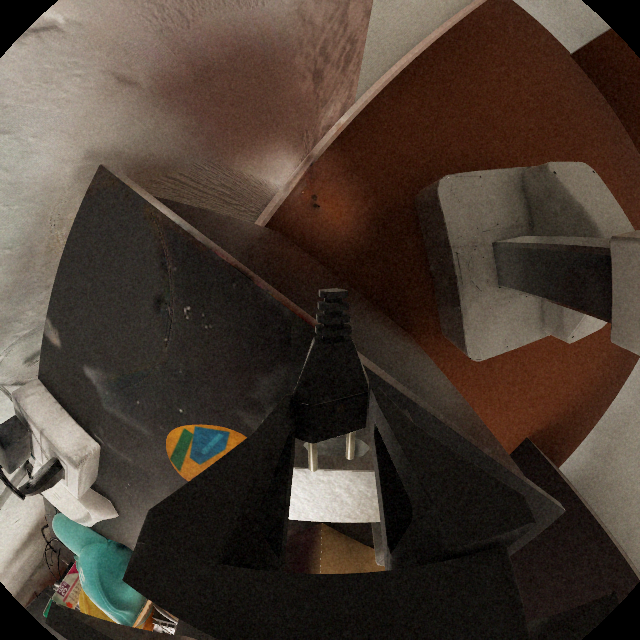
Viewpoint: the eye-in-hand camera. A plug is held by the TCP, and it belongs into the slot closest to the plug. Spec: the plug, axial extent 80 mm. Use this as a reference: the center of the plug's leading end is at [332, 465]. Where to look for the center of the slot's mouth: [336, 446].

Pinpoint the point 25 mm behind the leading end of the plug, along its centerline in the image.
[332, 421]
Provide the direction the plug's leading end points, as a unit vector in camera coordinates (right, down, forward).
[0.01, 0.97, 0.22]
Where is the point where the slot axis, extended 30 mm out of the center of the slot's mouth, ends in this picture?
[342, 398]
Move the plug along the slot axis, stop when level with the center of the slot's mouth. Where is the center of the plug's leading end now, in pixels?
[331, 469]
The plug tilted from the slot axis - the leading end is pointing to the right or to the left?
right
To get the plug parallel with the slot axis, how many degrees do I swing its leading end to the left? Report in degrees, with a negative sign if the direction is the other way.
4
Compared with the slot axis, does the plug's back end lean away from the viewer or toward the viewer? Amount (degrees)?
away, 1 degree
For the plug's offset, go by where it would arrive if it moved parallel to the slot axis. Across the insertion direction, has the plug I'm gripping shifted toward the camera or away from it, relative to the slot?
It has shifted toward the camera.
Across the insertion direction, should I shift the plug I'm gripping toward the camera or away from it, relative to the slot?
I should shift it away from the camera.
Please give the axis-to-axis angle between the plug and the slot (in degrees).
4 degrees
